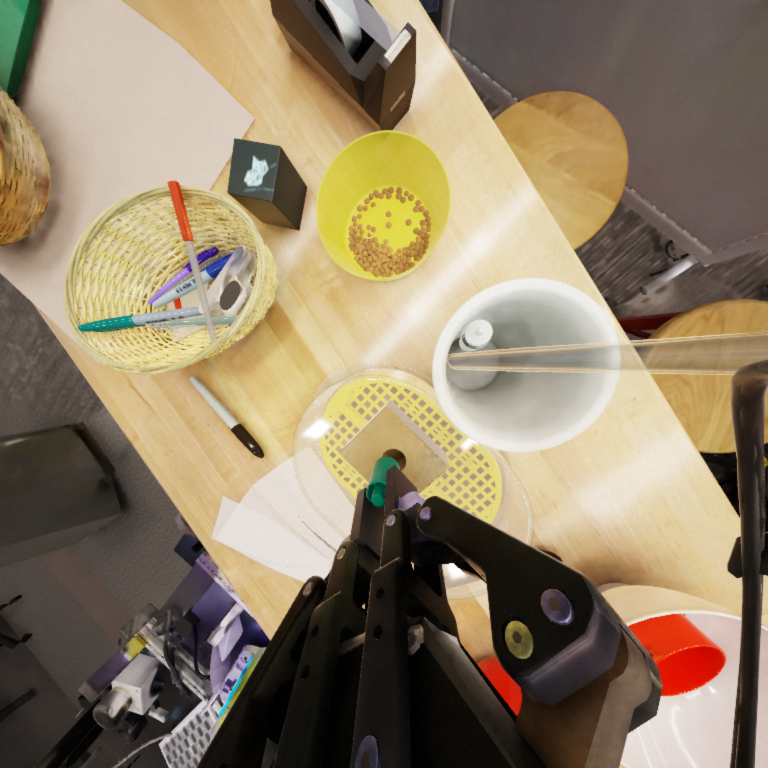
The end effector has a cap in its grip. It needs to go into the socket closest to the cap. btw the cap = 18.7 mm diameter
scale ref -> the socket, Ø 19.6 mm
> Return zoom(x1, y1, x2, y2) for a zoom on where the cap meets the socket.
zoom(350, 420, 450, 520)
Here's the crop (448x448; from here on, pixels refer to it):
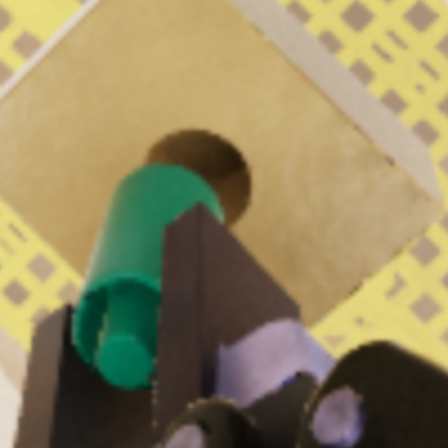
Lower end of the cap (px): [165, 219]
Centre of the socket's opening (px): [195, 183]
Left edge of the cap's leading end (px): [108, 202]
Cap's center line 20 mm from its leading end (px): [145, 290]
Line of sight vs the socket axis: 26°
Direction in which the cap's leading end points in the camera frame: [0.15, -0.13, 0.98]
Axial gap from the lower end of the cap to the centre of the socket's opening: 15.6 mm
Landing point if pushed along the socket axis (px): [176, 175]
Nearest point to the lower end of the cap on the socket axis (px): [185, 227]
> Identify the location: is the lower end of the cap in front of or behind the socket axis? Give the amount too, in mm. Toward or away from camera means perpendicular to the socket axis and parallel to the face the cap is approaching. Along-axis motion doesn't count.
0.4 mm in front
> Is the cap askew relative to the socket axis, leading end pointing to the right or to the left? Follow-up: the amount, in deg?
0°
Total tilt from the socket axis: 1°
